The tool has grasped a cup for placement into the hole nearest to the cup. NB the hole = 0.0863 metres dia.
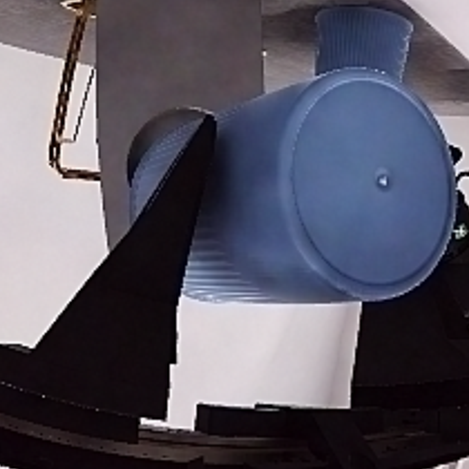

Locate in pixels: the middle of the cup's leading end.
(221, 210)
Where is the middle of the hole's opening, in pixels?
(188, 168)
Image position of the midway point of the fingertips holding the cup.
(305, 162)
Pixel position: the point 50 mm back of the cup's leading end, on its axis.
(271, 201)
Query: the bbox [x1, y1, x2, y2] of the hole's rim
[126, 106, 246, 228]
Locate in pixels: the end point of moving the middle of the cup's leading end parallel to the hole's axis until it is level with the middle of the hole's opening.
(183, 180)
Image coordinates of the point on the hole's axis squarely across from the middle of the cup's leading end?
(229, 192)
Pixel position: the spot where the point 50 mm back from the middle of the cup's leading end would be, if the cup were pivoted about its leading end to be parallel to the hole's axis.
(257, 237)
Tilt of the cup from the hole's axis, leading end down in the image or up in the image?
down
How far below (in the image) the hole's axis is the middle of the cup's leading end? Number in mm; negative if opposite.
7.8
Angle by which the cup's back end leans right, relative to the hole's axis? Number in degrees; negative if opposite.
7
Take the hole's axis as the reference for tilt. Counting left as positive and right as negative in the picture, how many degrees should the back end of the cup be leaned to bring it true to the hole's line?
7°
